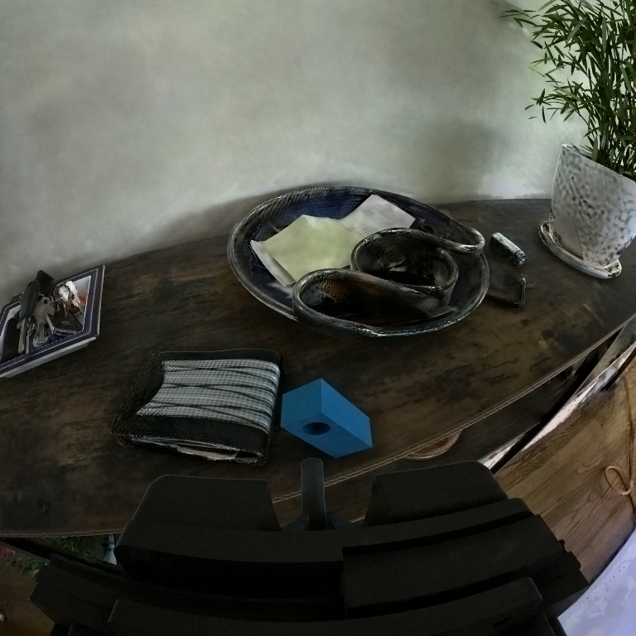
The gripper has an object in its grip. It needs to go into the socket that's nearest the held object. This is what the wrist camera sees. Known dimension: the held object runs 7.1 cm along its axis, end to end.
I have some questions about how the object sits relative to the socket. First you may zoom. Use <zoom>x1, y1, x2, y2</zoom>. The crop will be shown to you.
<zoom>220, 380, 400, 560</zoom>
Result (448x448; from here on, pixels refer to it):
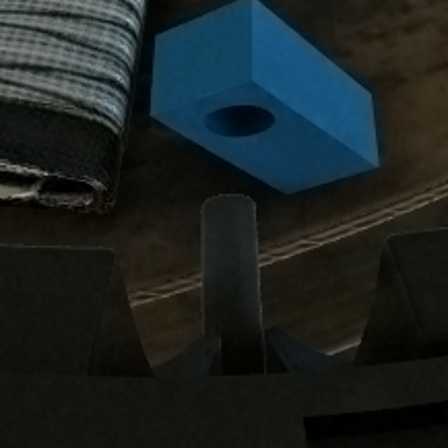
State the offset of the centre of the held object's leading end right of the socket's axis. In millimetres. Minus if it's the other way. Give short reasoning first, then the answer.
Leading end at (228, 199), socket at (239, 121)
Gap along the axis ≈ 18.8 mm
Pushed straight in, it lands at (228, 122)
Its miss has a component of 10.7 px left
Scale that way ≈ 4.51 px/mm
Offset = 10.7 / 4.51 = 2.4 mm
So: -2.4
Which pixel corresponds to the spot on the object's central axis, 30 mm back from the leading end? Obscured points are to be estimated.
(232, 336)
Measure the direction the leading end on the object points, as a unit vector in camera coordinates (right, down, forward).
[-0.04, -0.71, 0.70]
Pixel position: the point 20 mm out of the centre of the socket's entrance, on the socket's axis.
(239, 203)
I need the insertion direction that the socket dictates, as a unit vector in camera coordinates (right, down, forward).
[-0.01, -0.67, 0.74]
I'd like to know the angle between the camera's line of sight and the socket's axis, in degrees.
62°
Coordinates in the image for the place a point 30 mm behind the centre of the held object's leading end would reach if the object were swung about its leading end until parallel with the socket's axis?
(227, 335)
